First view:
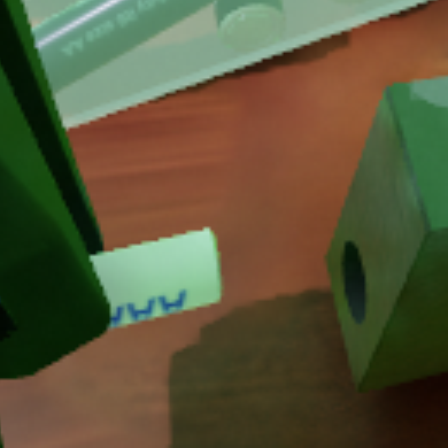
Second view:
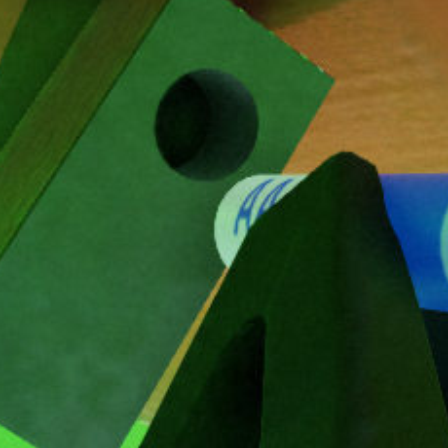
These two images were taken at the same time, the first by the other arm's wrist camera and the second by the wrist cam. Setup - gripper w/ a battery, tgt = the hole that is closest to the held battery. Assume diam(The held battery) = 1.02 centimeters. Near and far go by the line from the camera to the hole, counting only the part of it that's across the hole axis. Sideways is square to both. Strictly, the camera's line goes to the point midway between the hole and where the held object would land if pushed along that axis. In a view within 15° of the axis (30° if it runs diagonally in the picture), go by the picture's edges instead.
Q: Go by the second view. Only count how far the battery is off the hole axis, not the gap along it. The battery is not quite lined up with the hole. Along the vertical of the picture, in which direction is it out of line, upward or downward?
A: Downward

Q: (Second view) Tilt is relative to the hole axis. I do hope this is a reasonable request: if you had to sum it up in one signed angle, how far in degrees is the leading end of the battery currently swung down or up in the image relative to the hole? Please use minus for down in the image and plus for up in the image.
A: -5°

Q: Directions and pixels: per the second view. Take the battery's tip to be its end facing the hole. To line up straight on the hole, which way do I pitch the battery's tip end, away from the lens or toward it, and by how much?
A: Away from the lens, 2°
